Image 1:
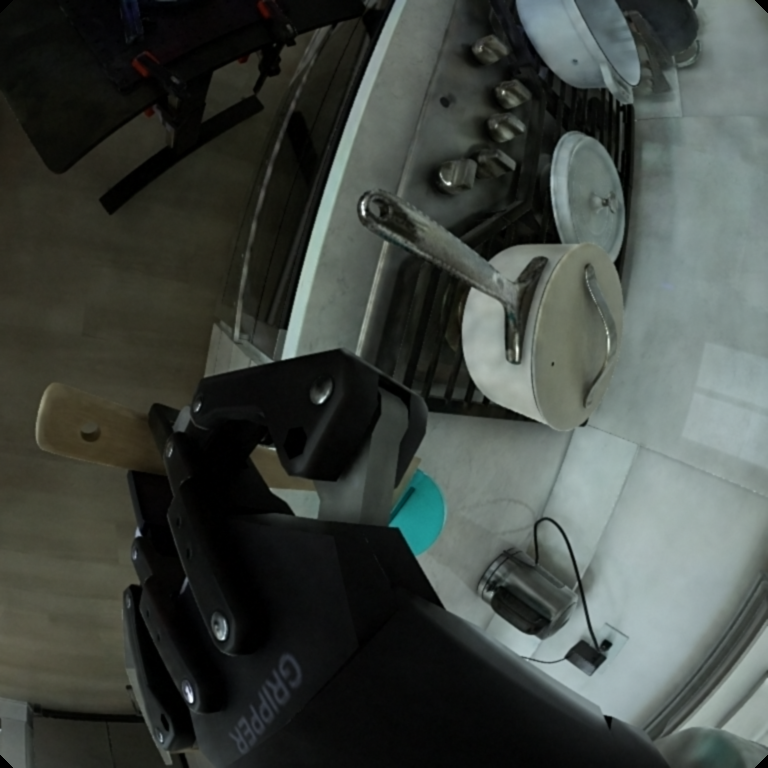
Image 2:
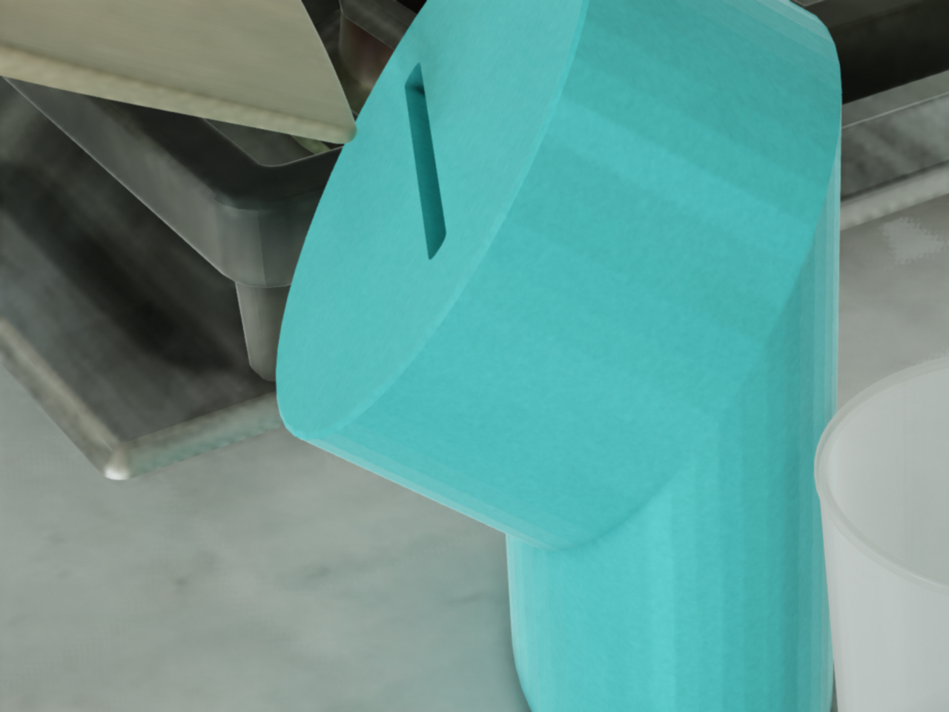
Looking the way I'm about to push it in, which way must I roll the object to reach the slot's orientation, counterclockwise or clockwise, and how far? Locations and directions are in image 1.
Clockwise, 4°.

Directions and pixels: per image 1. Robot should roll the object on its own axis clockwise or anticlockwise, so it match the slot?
clockwise

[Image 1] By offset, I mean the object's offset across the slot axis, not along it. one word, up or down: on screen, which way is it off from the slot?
up

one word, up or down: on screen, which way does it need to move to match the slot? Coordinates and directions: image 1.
down

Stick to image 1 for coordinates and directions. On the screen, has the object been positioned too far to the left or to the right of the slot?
It has been positioned too far to the right.

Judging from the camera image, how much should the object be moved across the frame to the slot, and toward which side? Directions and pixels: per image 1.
13.5 mm toward the left

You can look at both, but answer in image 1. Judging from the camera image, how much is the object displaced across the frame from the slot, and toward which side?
13.5 mm toward the right

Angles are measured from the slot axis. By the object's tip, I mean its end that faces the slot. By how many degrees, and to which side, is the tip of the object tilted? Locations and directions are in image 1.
15° to the right
